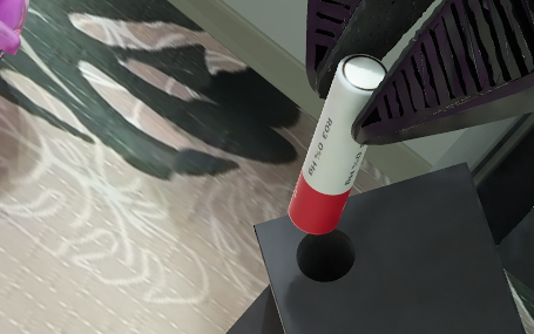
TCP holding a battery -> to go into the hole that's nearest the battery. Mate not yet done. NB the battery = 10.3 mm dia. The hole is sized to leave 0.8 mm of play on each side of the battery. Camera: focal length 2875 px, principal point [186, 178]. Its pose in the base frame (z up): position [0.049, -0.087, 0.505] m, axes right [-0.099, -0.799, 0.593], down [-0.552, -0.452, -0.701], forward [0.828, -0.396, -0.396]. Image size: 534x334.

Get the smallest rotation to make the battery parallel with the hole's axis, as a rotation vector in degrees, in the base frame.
[-18, -14, 1]

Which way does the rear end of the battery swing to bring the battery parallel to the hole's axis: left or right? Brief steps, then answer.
Leading end at [312, 218]
30 mm back along its center line: [347, 121]
If it were straight, that would be at [296, 152]
The difference has a component of 57.3 px right
At about 5.32 px/mm, that's 57.3 / 5.32 = 10.8 mm
Its rear end leans asin(10.8 / 30) = 21° that way, so its leading end points left
=> Left

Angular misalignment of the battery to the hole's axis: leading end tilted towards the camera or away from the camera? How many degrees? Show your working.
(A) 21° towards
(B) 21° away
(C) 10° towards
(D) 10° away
Leading end at [312, 218]
30 mm back along its center line: [347, 121]
If it were straight, that would be at [296, 152]
The difference has a component of 23.7 px away from the camera
At about 4.74 px/mm, that's 23.7 / 4.74 = 5.0 mm
Its rear end leans asin(5.0 / 30) = 10° that way, so its leading end points towards the camera
=> C

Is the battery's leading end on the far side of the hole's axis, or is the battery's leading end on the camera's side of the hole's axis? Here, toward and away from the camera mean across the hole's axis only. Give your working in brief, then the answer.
Leading end at [312, 218], hole at [325, 254]
Gap along the axis ≈ 14.8 mm
Pushed straight in, it lands at [319, 249]
Its miss has a component of 6.8 px away from the camera
Scale that way ≈ 4.52 px/mm
Offset = 6.8 / 4.52 = 1.5 mm
=> Far side

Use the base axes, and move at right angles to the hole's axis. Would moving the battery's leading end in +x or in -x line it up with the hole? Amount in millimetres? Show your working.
Move right ≈ 1.0 mm, along [0.00, -0.66, 0.75]
Move away from the camera ≈ -1.5 mm, along [0.87, 0.37, 0.32]
x: 1.0 × 0.0 + -1.5 × 0.87 = -1.3 mm
=> -x, 1.3 mm

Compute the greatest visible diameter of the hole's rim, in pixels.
59 px

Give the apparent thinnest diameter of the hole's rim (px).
54 px

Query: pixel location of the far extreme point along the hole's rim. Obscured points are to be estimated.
[319, 228]

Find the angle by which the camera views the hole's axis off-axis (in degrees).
25°

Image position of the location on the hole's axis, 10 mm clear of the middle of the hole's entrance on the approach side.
[320, 234]

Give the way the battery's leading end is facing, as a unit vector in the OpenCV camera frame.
[-0.19, 0.62, 0.76]

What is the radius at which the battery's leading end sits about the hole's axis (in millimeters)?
1.8 mm

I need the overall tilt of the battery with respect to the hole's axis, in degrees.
23°
